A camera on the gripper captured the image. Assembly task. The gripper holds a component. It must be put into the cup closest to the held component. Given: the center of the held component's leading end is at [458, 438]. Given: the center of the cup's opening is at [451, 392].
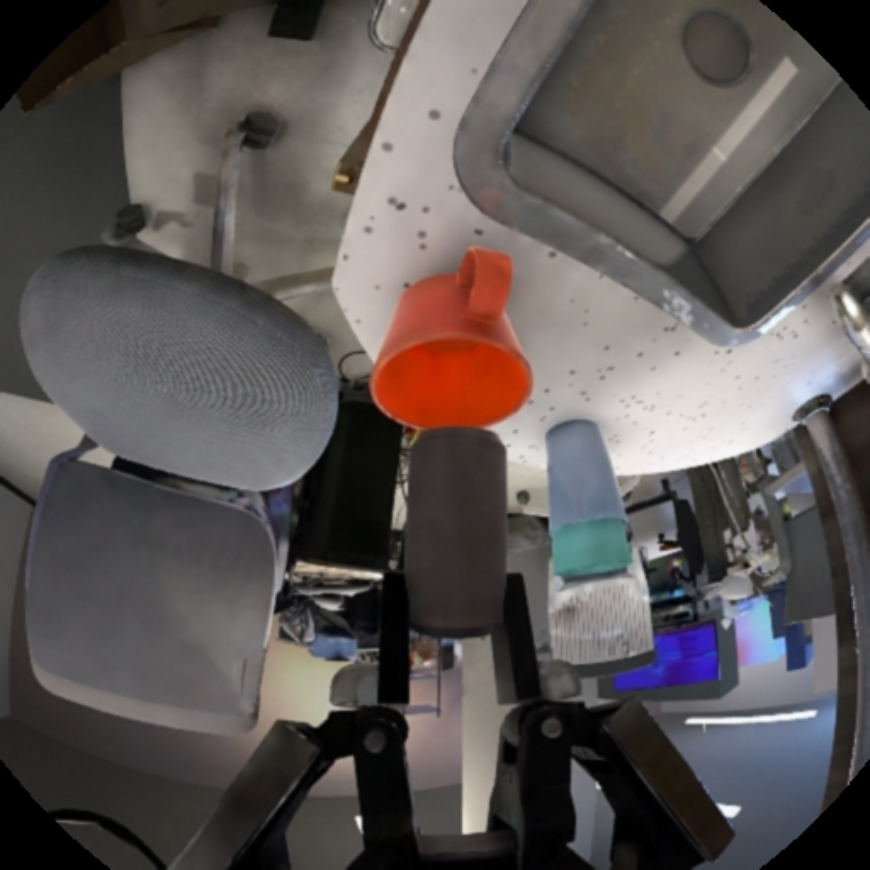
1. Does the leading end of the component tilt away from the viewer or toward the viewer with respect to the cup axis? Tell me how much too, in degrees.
14° toward
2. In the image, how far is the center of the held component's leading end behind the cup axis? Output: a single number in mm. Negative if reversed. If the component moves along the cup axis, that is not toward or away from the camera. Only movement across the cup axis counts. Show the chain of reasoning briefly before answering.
Leading end at [458, 438], cup at [451, 392]
Gap along the axis ≈ 25.8 mm
Pushed straight in, it lands at [455, 368]
Its miss has a component of 23.9 px toward the viewer
Scale that way ≈ 1.8 px/mm
Offset = 23.9 / 1.8 = 13.3 mm
So: -13.3
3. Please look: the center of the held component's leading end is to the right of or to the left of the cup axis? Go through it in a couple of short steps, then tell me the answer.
Leading end at [458, 438], cup at [451, 392]
Gap along the axis ≈ 25.8 mm
Pushed straight in, it lands at [455, 368]
Its miss has a component of 4.6 px to the right
Scale that way ≈ 2.95 px/mm
Offset = 4.6 / 2.95 = 1.6 mm
So: right
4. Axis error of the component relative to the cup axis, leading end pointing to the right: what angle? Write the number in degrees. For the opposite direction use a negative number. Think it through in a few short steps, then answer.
Leading end at [458, 438]
50 mm back along its center line: [454, 614]
If it were straight, that would be at [463, 619]
The difference has a component of 9.2 px to the left
At about 3.89 px/mm, that's 9.2 / 3.89 = 2.4 mm
Its tail end leans asin(2.4 / 50) = 3° that way, so its leading end points to the right
So: +3
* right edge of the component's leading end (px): [501, 438]
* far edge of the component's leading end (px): [458, 448]
